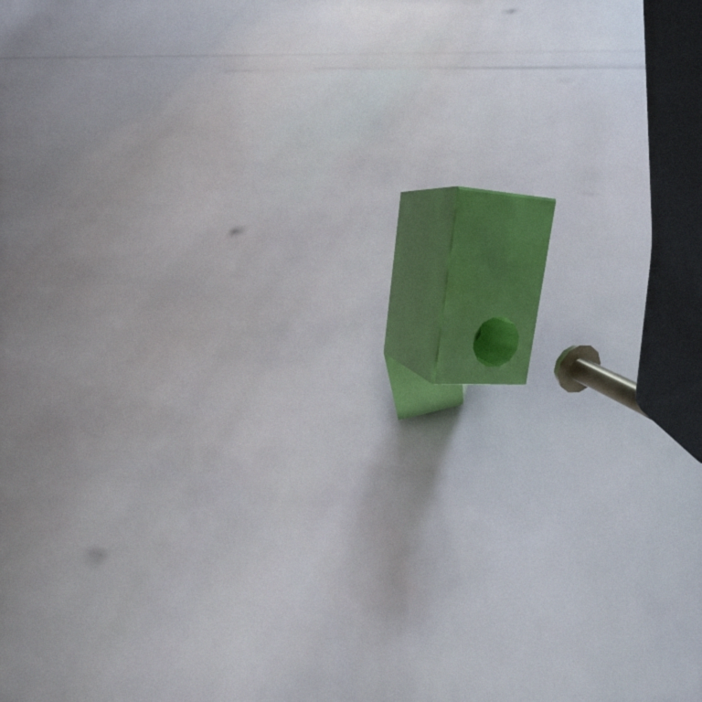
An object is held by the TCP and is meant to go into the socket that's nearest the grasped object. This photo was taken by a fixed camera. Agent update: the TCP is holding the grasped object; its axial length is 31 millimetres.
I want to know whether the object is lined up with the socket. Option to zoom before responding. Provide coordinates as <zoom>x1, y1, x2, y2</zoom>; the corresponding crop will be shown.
<zoom>400, 180, 700, 480</zoom>
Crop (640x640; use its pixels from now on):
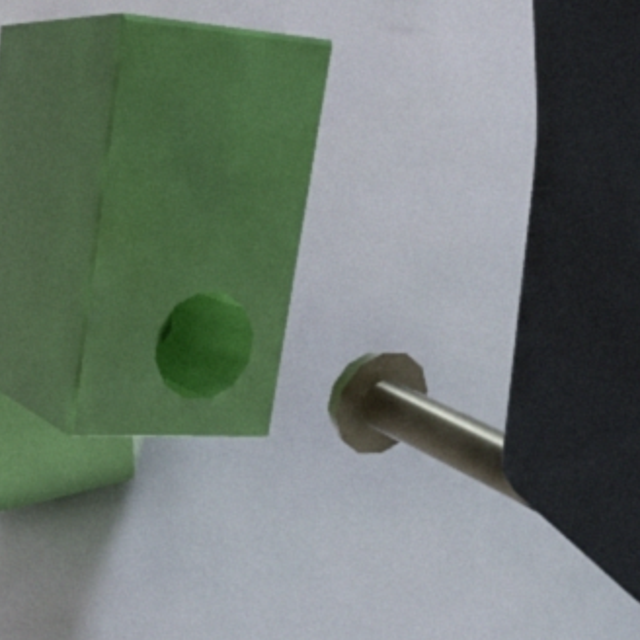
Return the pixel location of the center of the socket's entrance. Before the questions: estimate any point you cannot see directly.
(204, 346)
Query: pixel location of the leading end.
(360, 393)
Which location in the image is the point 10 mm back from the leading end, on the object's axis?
(436, 430)
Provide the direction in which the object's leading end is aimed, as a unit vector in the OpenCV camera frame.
[-0.32, -0.31, 0.90]
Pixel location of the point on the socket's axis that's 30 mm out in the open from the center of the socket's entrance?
(373, 412)
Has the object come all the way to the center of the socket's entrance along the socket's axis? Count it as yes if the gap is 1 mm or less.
No
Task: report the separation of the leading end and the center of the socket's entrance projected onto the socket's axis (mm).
28.7
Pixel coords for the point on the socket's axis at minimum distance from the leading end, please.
(364, 408)
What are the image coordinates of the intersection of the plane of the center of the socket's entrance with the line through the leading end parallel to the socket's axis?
(201, 333)
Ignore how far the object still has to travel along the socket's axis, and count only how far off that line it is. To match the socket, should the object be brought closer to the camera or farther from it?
Farther
